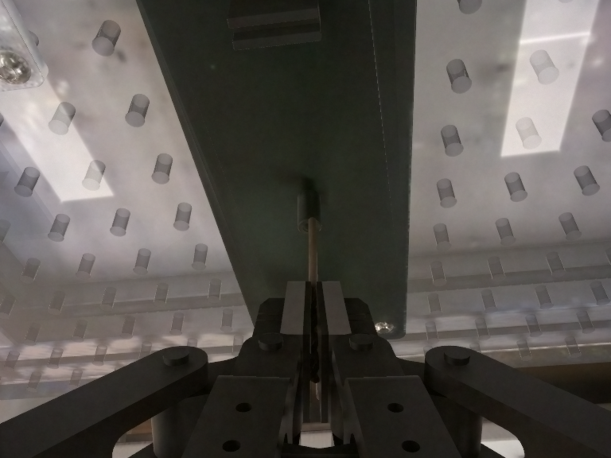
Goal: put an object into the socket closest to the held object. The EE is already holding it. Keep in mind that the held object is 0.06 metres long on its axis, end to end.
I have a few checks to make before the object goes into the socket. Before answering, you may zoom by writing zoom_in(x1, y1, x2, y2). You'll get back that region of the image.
zoom_in(250, 180, 360, 290)
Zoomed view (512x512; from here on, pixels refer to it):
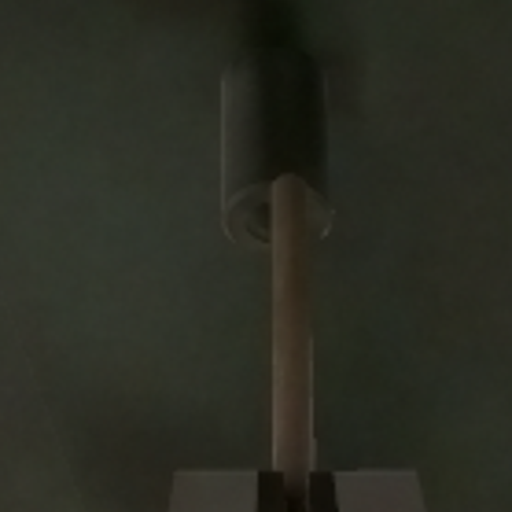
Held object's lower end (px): (289, 185)
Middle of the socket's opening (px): (276, 222)
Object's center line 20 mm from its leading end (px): (292, 390)
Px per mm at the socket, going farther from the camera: 9.3
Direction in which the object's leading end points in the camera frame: [0.00, -0.66, 0.75]
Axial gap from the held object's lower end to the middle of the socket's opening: 1.5 mm
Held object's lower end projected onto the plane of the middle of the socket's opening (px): (289, 169)
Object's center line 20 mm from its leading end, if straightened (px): (294, 415)
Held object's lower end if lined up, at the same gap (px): (277, 238)

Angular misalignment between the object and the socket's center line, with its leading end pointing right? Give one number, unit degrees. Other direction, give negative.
0.3

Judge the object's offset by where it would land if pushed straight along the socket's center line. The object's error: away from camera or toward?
Toward the camera.

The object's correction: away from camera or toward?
Away from the camera.

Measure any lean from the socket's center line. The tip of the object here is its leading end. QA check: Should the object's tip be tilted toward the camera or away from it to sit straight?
The tip should be tilted 6.8° toward the camera.
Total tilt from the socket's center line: 6.8°
